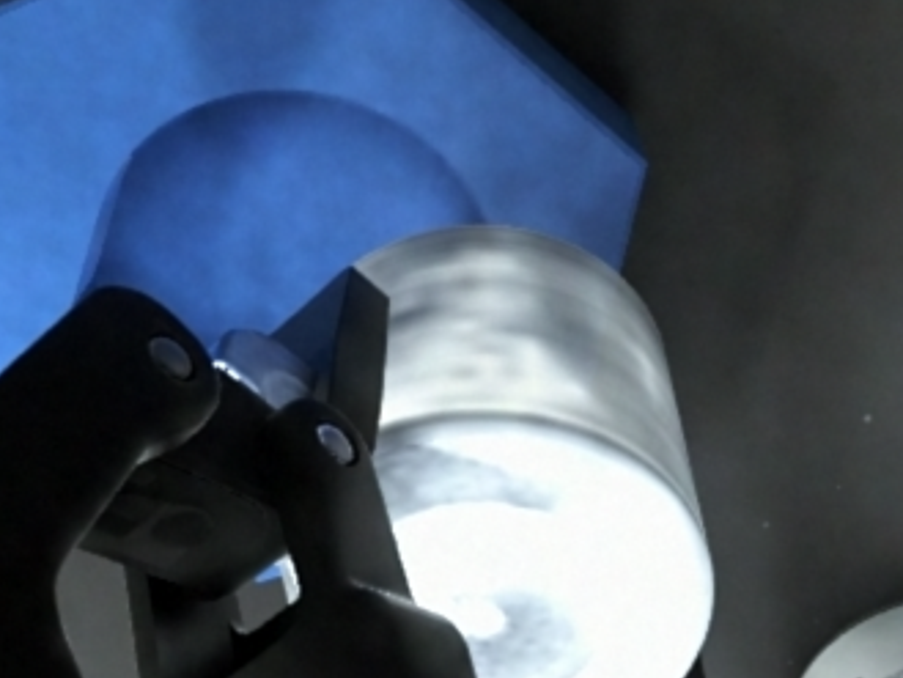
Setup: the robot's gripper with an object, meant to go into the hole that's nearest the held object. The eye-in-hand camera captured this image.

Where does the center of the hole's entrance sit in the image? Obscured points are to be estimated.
[282, 291]

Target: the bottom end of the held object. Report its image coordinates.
[464, 398]

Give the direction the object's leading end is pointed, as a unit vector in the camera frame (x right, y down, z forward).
[-0.01, -0.59, 0.80]

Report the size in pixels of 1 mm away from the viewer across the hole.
5.9

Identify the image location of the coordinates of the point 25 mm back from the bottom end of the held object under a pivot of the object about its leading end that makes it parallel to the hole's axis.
[461, 487]

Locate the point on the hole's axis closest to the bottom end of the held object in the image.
[277, 305]

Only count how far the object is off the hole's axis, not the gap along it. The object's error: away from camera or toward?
Away from the camera.

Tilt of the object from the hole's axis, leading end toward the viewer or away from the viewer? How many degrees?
3° toward

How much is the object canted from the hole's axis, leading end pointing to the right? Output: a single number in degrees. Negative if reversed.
-1

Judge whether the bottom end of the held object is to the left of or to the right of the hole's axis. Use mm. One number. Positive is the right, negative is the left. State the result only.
30.4

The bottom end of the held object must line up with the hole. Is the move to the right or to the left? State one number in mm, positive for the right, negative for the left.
-30.4

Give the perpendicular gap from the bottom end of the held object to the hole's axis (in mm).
32.0
